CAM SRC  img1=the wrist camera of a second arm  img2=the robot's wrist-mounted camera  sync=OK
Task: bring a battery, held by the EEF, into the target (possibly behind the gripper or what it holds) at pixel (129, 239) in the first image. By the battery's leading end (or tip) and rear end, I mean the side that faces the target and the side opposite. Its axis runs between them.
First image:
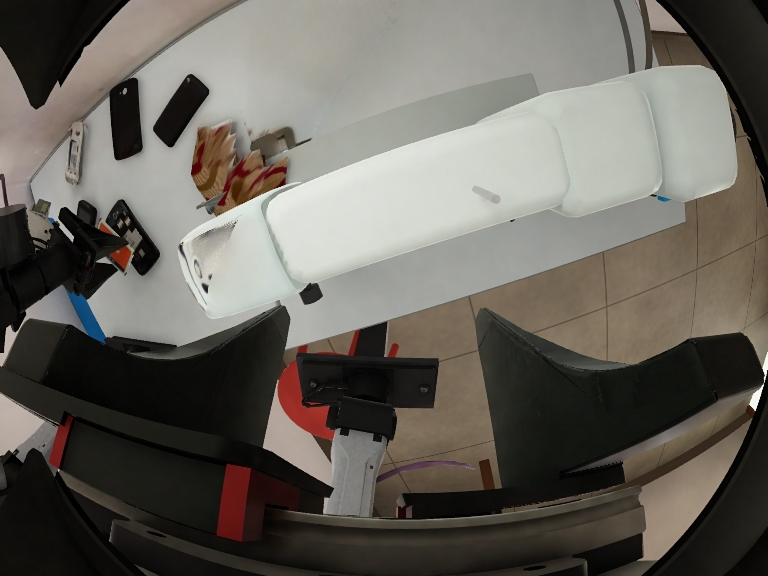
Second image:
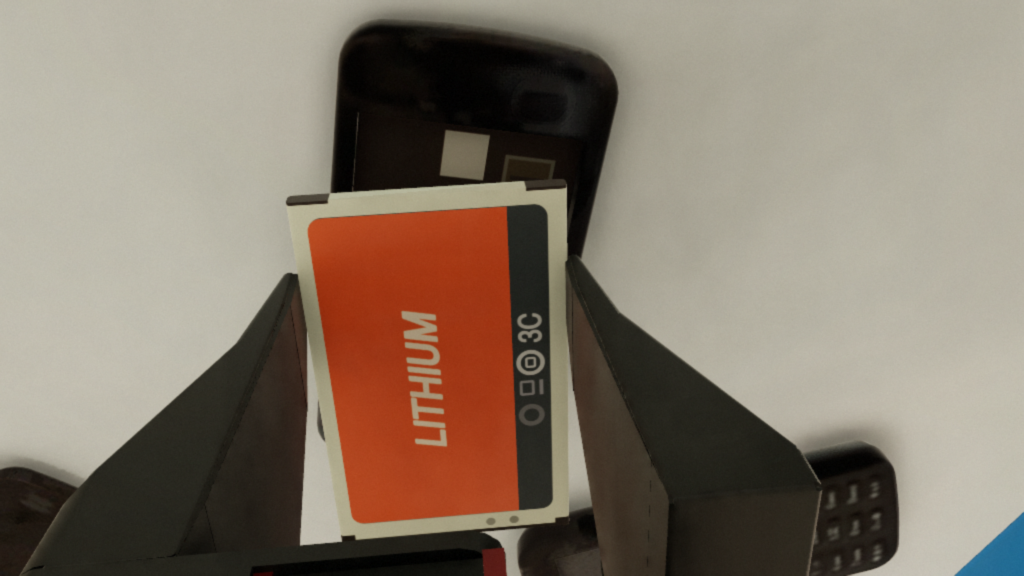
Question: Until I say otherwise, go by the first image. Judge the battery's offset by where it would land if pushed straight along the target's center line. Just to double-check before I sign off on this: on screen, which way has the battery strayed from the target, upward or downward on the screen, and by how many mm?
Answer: Downward, 1.1 mm
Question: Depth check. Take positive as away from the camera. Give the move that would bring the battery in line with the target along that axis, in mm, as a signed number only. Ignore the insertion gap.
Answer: +4.3
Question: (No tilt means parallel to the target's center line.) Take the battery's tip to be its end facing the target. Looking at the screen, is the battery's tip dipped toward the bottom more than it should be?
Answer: No
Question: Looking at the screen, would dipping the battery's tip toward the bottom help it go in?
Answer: Yes
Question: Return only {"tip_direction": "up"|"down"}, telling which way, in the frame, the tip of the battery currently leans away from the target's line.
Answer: {"tip_direction": "up"}
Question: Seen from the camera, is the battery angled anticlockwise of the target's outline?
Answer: Yes
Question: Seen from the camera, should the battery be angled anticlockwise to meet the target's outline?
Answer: No
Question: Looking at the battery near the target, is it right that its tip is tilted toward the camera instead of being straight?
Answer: No
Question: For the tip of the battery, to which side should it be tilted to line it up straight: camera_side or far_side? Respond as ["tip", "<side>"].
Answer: ["tip", "camera_side"]
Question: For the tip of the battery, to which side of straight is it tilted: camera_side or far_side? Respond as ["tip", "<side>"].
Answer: ["tip", "far_side"]
